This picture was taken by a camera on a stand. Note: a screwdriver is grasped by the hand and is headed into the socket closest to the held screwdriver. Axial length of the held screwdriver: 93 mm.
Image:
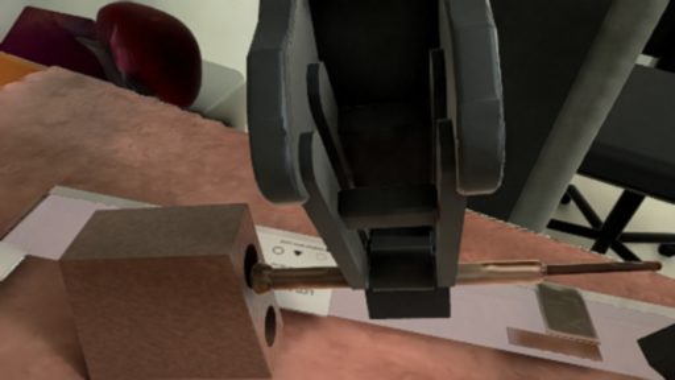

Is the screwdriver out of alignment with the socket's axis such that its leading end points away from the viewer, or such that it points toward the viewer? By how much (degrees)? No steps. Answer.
1° away
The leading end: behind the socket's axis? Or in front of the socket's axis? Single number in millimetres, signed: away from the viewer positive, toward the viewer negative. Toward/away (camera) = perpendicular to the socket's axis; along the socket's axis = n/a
-0.3
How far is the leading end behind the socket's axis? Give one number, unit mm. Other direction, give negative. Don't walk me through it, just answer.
-0.3
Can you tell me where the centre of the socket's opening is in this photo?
(251, 265)
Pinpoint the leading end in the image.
(255, 278)
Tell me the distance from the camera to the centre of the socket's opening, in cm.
12.8 cm
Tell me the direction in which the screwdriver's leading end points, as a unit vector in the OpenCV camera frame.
[-0.99, 0.06, 0.16]
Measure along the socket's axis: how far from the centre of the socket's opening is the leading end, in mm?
1.0 mm
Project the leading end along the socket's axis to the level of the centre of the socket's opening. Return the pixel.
(251, 278)
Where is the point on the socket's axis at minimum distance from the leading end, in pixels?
(255, 265)
